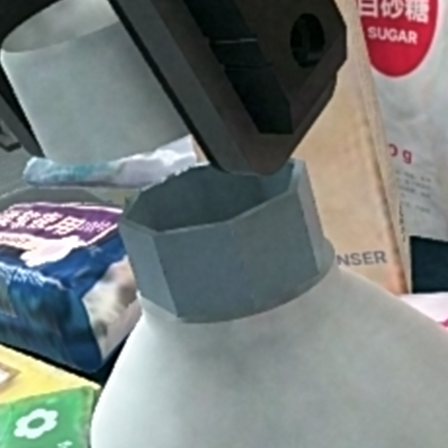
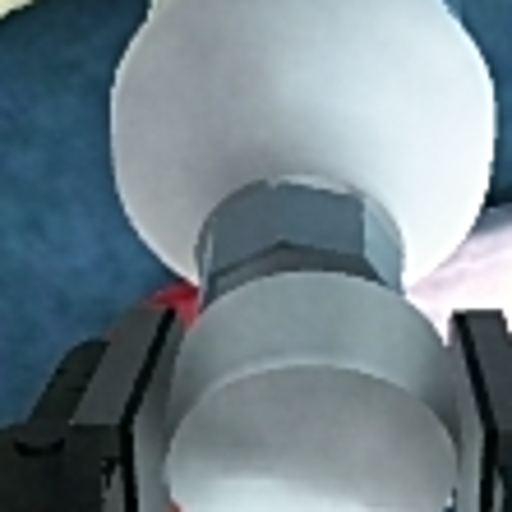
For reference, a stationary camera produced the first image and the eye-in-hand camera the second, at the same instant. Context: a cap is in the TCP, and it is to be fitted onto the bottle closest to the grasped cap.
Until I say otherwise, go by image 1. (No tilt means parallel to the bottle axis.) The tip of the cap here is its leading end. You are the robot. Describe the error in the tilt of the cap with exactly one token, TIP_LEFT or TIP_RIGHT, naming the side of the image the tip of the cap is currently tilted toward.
TIP_RIGHT
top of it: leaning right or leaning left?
left
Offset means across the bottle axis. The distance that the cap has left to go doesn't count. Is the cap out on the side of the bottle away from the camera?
No
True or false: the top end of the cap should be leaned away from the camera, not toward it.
True
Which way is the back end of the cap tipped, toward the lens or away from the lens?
Toward the lens
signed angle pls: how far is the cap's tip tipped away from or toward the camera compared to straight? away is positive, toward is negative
+5°
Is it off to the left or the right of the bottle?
left
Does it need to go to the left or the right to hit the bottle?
right
